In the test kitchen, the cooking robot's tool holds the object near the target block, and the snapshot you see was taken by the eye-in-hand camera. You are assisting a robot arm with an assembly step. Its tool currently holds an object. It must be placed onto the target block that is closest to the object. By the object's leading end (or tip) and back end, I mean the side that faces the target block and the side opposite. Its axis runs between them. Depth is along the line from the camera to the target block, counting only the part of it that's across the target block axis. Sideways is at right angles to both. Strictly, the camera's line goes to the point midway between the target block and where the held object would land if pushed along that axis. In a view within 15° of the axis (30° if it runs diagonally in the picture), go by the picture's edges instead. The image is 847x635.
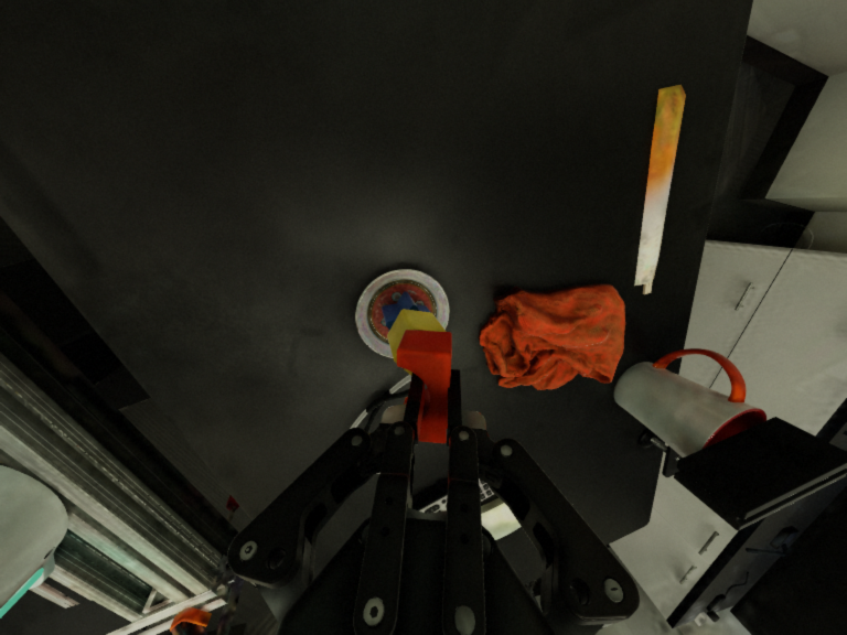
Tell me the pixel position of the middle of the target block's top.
(424, 354)
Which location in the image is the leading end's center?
(427, 372)
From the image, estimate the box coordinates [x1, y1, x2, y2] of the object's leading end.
[404, 328, 451, 411]
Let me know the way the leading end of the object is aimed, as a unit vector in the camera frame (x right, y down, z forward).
[0.10, -0.34, 0.94]
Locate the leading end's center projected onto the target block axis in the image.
(427, 360)
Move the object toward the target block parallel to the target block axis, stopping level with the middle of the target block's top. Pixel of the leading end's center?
(423, 365)
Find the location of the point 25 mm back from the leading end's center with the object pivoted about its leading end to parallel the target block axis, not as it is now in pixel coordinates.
(438, 395)
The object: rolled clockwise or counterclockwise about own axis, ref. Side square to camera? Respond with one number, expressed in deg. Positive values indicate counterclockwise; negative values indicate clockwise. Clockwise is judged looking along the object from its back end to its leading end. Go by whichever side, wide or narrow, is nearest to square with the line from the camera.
6.6
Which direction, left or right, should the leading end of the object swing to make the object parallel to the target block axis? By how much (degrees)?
Left, 17.2°
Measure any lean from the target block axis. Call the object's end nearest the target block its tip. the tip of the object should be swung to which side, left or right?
left
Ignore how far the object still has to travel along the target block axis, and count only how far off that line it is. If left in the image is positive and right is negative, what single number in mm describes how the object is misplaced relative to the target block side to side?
+3.6 mm
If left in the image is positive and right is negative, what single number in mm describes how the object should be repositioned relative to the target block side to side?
-3.6 mm
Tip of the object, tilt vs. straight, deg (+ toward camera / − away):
-9.7°
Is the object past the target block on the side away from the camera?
Yes
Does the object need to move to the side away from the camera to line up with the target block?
No
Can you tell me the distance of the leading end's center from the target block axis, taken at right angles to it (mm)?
8.7 mm
